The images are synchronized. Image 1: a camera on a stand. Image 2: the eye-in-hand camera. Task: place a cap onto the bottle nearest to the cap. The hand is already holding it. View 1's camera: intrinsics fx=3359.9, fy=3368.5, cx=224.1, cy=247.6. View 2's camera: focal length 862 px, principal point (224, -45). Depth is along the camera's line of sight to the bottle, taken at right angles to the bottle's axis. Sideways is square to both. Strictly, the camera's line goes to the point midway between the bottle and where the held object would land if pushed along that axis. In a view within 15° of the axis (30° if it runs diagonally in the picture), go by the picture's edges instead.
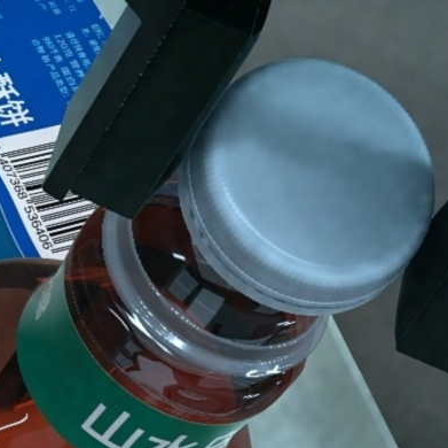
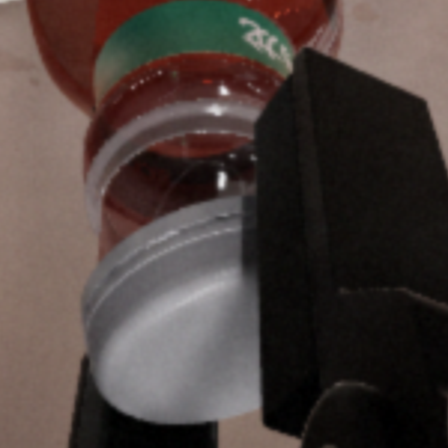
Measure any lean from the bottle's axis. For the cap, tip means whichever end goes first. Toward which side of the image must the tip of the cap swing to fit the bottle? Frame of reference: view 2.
Right
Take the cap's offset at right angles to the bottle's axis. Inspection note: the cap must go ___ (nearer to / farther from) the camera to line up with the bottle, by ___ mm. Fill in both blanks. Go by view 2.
Farther from, 3 mm
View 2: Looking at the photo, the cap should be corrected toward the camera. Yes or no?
No
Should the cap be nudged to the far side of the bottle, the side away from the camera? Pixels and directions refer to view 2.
Yes
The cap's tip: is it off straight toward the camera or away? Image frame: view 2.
Toward, by 10.2°.
